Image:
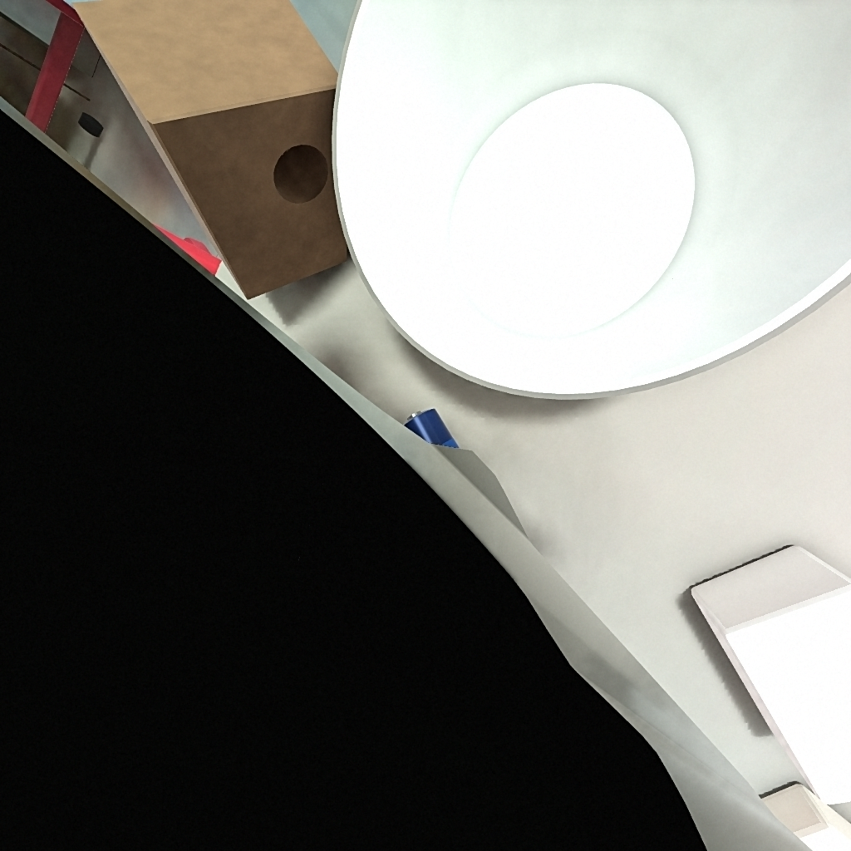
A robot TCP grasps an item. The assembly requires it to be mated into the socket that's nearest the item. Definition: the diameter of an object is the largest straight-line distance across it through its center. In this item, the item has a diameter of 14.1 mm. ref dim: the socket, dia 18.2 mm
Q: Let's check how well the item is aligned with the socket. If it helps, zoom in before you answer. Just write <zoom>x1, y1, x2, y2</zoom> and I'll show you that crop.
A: <zoom>80, 70, 560, 550</zoom>
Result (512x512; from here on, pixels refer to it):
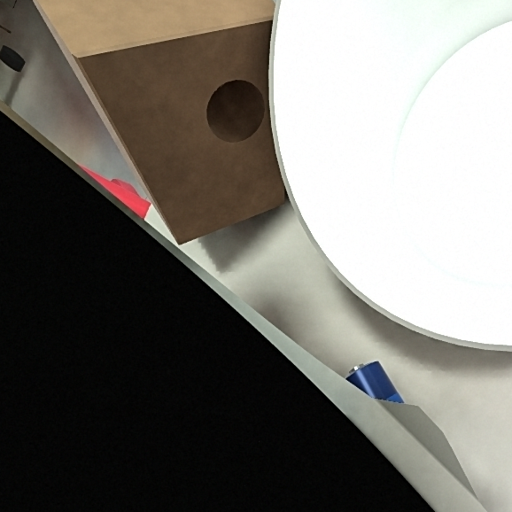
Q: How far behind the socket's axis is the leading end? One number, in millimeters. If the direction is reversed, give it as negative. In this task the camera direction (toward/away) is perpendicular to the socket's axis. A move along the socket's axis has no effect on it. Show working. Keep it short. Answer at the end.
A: Leading end at (356, 368), socket at (236, 113)
Gap along the axis ≈ 82.3 mm
Pushed straight in, it lands at (214, 149)
Its miss has a component of 16.3 px away from the viewer
Scale that way ≈ 2.99 px/mm
Offset = 16.3 / 2.99 = 5.5 mm
Answer: 5.5
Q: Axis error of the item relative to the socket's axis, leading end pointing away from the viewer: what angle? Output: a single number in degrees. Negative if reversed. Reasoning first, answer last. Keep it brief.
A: If it were straight, the item would be seen about 86° from end-on
It's seen about 80° from end-on
Its rear end leans 86 - 80 = 6° toward the viewer, so its leading end points away from the viewer
Answer: 6
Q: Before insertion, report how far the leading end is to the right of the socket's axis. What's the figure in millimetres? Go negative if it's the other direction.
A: -11.9
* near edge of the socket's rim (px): (221, 85)
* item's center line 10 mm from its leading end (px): (373, 395)
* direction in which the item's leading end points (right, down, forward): [-0.52, -0.84, 0.12]
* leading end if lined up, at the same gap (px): (388, 345)
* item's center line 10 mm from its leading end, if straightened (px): (373, 395)
